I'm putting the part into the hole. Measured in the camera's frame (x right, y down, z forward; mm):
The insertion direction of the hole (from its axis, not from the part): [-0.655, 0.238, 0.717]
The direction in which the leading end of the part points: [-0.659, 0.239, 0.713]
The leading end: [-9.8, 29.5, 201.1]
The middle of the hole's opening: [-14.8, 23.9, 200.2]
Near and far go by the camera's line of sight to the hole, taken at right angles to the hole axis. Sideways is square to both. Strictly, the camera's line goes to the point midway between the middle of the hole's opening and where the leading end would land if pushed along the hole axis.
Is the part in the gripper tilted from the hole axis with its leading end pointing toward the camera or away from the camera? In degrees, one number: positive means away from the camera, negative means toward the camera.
0

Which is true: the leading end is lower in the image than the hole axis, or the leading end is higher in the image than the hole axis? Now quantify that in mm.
lower, 7 mm

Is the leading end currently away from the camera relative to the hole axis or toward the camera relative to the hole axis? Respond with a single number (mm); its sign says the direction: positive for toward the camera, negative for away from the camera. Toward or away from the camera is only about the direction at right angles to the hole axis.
-4
